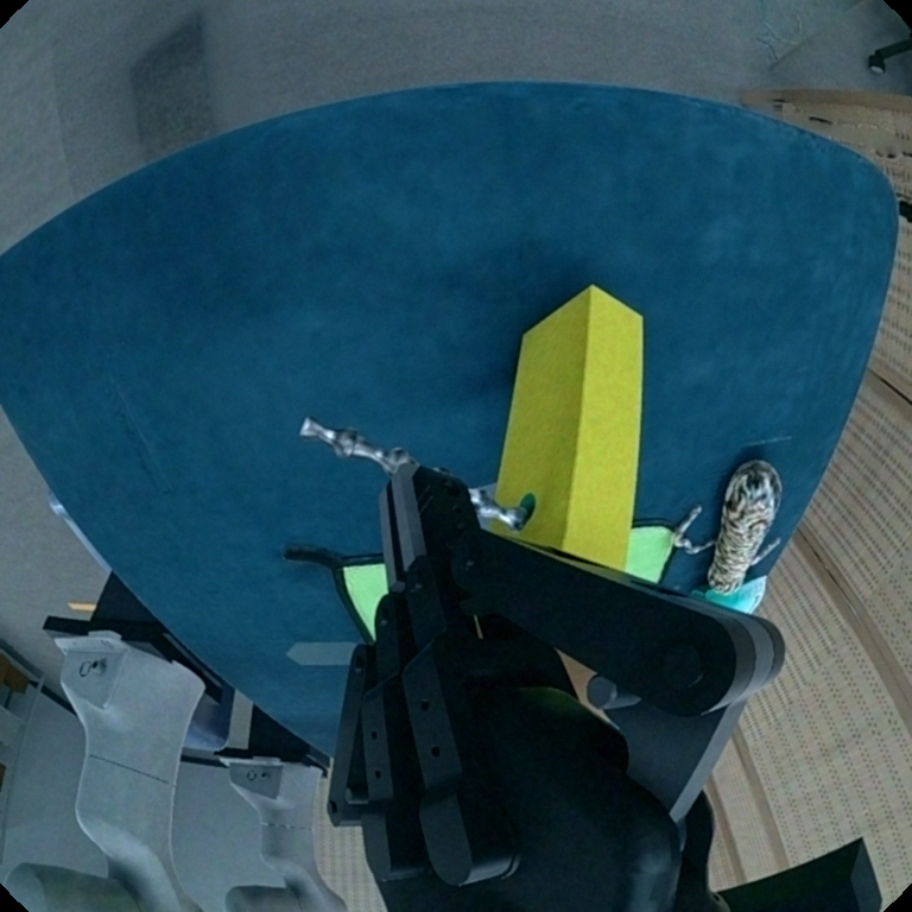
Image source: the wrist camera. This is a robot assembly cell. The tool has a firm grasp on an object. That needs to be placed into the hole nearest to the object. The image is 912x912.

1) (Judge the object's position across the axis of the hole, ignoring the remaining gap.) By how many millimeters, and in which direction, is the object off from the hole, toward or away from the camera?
9.6 mm toward the camera

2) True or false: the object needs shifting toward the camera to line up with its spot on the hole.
False

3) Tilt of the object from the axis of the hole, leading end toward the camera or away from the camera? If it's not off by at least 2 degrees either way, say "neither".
Away

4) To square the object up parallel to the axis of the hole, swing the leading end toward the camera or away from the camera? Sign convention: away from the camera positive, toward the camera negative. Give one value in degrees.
-4

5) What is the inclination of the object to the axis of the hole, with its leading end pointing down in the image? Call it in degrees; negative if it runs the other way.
6

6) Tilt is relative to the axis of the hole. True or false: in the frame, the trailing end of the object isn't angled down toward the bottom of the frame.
True

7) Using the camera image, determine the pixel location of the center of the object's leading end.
(519, 520)

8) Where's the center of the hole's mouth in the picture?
(526, 507)

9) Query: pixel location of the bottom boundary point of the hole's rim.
(522, 521)

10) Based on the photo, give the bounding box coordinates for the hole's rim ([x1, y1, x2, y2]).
[519, 494, 534, 521]

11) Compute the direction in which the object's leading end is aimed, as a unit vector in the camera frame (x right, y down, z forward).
[0.83, 0.39, 0.40]

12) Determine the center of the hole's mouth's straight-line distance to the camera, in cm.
17.1 cm

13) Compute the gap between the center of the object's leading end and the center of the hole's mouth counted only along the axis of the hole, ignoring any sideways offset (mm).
7.2 mm

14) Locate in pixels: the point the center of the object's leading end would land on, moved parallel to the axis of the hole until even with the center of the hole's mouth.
(535, 525)
